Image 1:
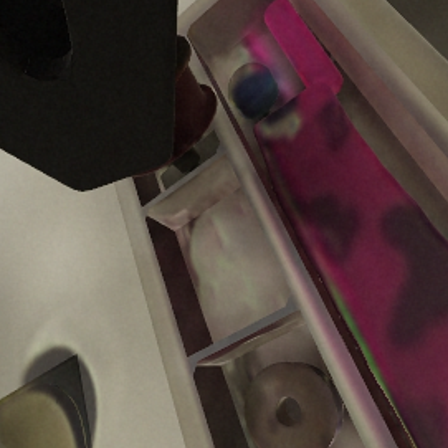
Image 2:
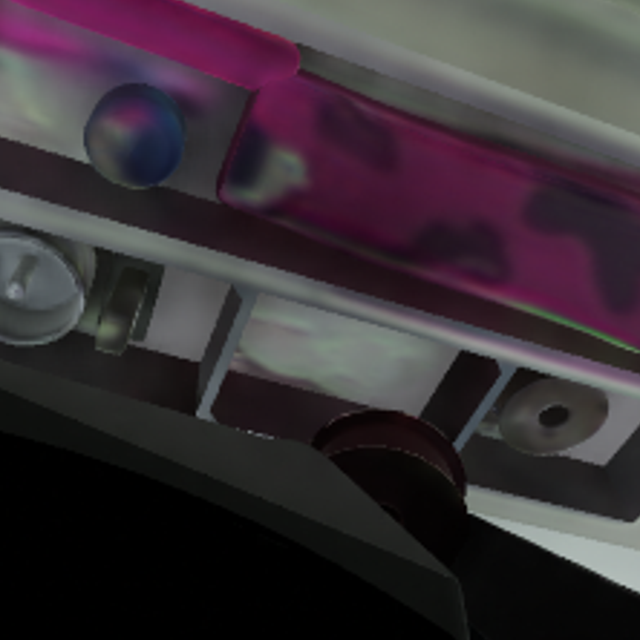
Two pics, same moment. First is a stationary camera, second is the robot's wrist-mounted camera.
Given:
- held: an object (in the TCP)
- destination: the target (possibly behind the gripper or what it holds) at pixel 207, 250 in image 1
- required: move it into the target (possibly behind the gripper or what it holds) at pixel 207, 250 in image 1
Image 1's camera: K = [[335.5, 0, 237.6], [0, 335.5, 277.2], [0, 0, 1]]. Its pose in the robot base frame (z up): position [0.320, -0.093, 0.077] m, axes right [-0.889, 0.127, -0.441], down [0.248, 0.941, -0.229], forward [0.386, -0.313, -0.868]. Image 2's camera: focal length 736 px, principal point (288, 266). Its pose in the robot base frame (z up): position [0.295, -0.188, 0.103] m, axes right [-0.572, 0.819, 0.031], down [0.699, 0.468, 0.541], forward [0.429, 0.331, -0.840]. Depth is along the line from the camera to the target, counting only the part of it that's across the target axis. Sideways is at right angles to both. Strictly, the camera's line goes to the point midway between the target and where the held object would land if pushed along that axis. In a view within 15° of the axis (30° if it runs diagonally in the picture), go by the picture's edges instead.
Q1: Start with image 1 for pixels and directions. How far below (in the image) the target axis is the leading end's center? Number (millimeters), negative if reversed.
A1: -14
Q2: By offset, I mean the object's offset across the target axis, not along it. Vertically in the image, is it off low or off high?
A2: High
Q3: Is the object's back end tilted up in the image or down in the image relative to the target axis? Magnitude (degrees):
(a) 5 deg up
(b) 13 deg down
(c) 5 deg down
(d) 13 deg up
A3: d
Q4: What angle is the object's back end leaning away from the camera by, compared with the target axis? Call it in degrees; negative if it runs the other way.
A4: 11
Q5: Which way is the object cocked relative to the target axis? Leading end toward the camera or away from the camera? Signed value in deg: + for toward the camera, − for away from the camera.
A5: 11
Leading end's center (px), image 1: (161, 130)
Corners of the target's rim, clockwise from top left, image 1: (142, 212), (225, 153), (296, 301), (187, 358)
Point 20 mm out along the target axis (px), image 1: (154, 219)
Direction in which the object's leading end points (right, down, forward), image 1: [0.41, 0.50, 0.76]
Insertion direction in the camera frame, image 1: [0.44, 0.23, 0.87]
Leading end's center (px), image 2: (382, 479)
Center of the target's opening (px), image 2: (353, 392)
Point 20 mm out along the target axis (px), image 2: (368, 484)
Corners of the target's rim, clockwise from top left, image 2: (259, 291), (509, 362), (432, 475), (204, 421)
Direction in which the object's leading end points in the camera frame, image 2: [0.17, -0.35, 0.92]
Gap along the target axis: 31 mm
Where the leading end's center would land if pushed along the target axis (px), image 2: (355, 329)
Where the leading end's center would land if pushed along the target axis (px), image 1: (242, 207)
